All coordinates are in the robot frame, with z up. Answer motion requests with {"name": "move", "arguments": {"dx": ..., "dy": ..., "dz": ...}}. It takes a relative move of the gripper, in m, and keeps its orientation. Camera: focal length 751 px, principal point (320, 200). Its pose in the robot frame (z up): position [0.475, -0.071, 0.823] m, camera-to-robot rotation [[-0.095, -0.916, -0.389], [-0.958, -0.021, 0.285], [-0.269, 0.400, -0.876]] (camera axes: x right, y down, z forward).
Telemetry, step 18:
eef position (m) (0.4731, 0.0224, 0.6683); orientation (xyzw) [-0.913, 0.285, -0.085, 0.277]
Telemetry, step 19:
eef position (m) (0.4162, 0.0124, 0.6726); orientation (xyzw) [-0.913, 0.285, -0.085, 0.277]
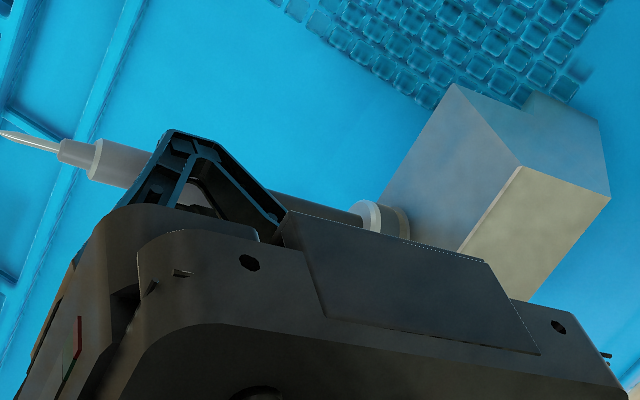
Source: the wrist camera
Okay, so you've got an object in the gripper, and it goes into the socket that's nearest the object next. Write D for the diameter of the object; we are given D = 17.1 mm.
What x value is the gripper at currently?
0.4162 m

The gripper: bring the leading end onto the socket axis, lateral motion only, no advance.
{"name": "move", "arguments": {"dx": -0.0011, "dy": 0.0002, "dz": 0.0008}}
